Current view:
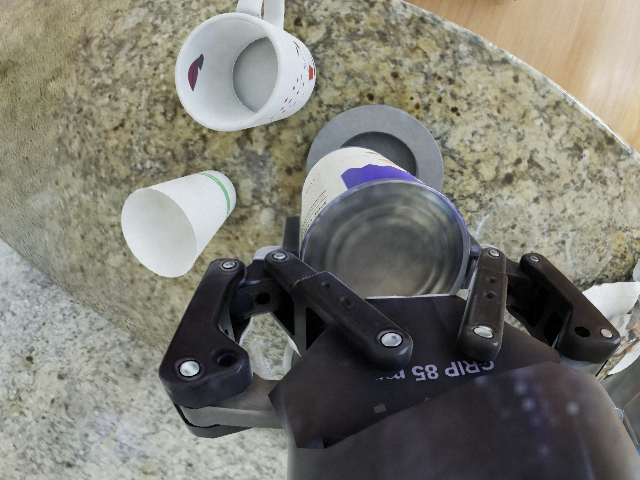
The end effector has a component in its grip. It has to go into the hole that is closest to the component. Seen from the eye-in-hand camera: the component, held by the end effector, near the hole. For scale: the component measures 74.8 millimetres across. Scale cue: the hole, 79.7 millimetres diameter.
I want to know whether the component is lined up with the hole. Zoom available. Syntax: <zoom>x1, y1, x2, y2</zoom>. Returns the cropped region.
<zoom>220, 80, 460, 320</zoom>
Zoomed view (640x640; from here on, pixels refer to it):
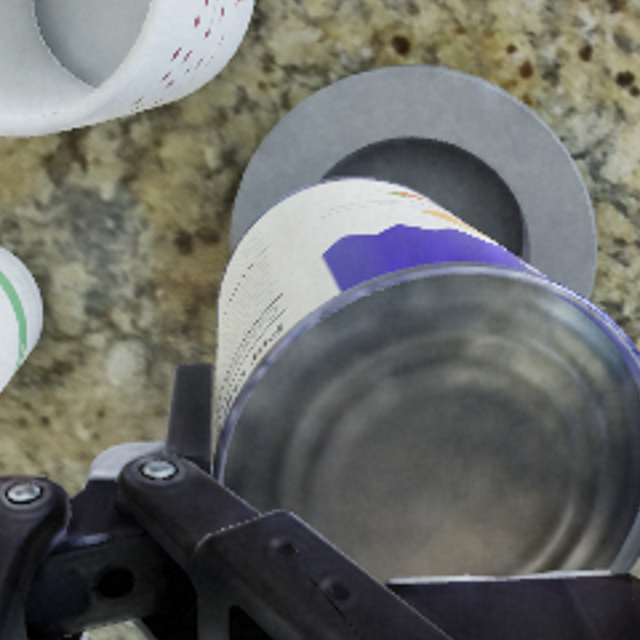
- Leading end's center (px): [353, 312]
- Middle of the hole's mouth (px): [412, 254]
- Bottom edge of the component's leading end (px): [349, 437]
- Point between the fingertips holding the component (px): [401, 387]
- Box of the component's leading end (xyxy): [216, 176, 484, 437]
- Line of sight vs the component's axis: 17°
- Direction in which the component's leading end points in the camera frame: [-0.04, -0.39, 0.92]

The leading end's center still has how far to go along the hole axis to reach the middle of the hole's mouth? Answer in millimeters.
Can't tell exactly when looking along the axis: about 43 to 73 mm. A look from the side would settle it.
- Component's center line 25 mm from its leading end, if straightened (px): [344, 343]
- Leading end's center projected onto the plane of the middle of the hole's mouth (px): [370, 257]

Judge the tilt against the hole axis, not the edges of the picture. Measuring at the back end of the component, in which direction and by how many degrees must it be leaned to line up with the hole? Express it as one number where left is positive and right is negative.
+13°

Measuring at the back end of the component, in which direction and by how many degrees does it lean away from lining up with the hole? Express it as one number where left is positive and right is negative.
-13°

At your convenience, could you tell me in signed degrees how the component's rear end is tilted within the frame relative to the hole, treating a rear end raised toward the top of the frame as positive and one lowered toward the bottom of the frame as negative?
+3°

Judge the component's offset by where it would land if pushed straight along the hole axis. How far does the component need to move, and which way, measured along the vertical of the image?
2.1 mm toward the top
